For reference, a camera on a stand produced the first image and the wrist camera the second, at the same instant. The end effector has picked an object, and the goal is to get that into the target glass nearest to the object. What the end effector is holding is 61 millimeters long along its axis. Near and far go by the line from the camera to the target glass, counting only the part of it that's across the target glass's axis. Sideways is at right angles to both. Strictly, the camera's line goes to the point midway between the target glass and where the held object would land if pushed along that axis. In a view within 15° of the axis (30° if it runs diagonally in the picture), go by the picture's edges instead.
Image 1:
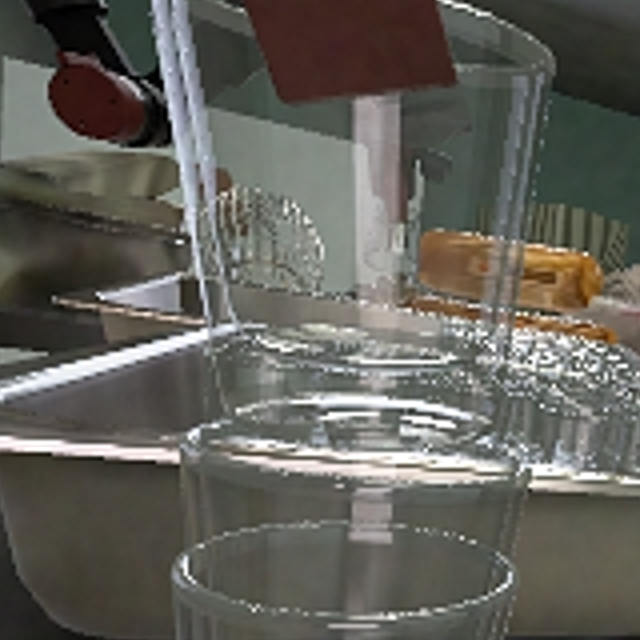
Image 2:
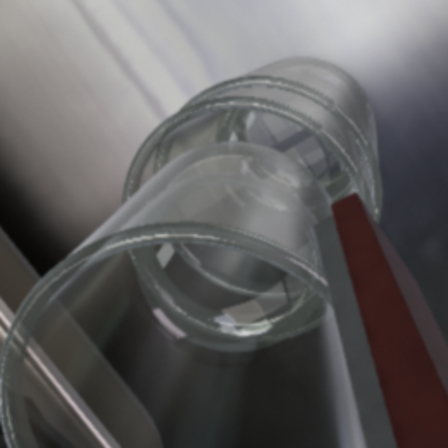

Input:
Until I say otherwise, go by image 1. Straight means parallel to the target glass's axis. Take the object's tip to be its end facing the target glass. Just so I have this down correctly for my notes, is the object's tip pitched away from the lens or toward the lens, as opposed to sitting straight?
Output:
Away
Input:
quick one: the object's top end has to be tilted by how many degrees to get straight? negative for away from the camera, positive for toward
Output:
-5°
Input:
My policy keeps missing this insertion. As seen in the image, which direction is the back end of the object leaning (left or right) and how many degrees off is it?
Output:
Left, 5 degrees
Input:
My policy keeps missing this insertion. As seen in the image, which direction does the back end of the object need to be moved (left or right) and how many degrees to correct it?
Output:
Right, 5 degrees
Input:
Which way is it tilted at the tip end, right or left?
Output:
right
